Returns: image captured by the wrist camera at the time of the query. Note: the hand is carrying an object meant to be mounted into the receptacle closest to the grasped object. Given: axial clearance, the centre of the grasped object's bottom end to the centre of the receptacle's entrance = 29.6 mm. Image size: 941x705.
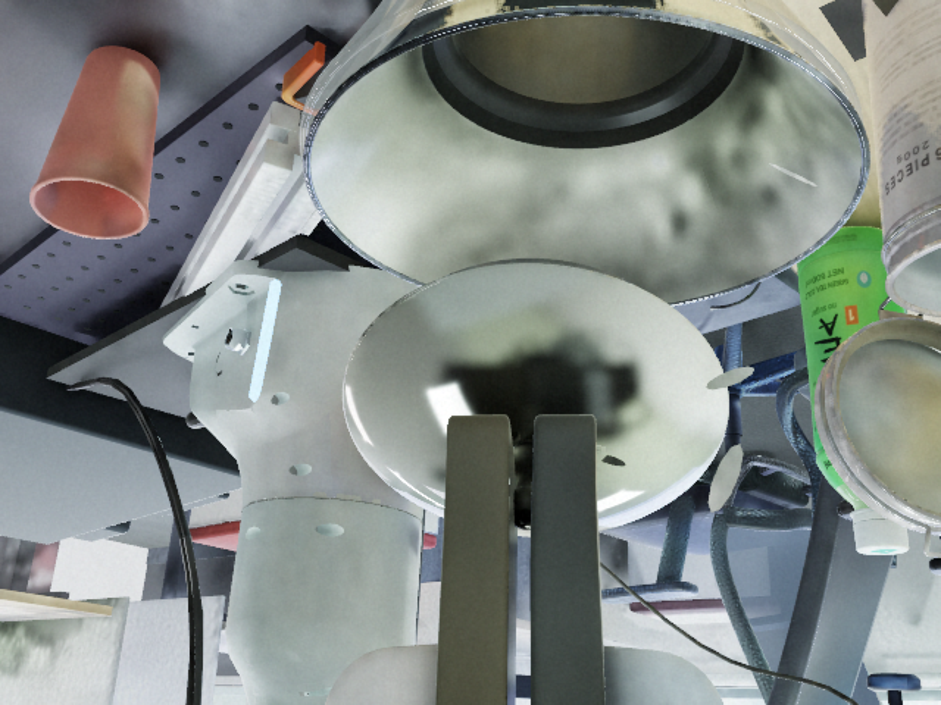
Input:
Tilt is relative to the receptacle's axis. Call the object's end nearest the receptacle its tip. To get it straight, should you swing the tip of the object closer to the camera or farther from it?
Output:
closer
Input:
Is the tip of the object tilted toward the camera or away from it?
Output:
away
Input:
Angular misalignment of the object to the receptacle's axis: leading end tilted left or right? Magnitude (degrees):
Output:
Right, 0.7°
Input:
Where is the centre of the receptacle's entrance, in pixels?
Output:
(573,197)
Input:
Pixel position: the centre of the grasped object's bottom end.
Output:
(534,381)
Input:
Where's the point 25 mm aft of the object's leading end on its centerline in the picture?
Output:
(526,524)
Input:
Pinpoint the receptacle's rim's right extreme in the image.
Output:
(844,197)
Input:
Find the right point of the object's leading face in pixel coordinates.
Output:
(696,384)
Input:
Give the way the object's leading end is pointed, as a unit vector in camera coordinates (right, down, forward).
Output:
[0.08, -0.67, 0.74]
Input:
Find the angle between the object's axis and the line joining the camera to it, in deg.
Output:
43.5°
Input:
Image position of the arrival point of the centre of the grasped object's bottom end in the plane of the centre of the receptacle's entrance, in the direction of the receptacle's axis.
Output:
(537,196)
